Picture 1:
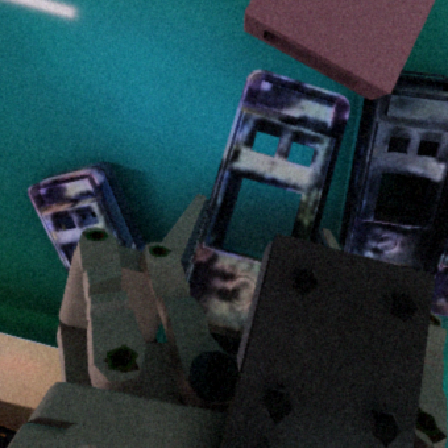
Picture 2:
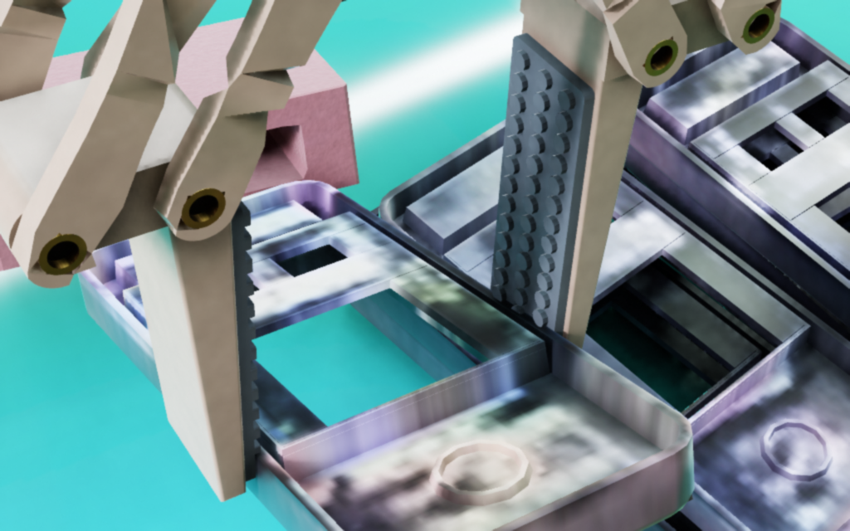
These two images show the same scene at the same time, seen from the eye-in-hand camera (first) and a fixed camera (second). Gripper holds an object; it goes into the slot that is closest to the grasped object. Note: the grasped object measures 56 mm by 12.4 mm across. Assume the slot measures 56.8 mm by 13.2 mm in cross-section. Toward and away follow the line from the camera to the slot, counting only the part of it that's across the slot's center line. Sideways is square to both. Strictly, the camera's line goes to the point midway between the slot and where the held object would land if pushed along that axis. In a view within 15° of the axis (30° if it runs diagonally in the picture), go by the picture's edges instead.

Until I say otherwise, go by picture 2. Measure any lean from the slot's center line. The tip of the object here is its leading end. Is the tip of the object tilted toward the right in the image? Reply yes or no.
no
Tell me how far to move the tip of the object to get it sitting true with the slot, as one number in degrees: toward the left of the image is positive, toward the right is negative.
-11°
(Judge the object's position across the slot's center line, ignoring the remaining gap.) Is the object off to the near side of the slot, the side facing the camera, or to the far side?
far
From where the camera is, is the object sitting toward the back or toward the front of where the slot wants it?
back
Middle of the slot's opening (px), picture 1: (312, 61)
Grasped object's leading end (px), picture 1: (300, 84)
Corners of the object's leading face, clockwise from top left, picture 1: (256, 67), (347, 96), (340, 100), (255, 73)
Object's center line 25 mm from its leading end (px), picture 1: (287, 129)
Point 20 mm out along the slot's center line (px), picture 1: (295, 95)
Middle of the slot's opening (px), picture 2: (176, 180)
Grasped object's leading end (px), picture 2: (198, 239)
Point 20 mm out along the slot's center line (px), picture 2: (197, 218)
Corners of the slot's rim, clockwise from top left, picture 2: (35, 183), (300, 122), (308, 177), (49, 240)
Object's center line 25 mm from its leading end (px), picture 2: (249, 281)
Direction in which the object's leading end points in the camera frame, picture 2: [-0.51, -0.34, 0.79]
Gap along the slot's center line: 11.4 mm
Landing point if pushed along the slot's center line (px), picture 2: (186, 217)
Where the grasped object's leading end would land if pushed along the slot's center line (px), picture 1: (310, 66)
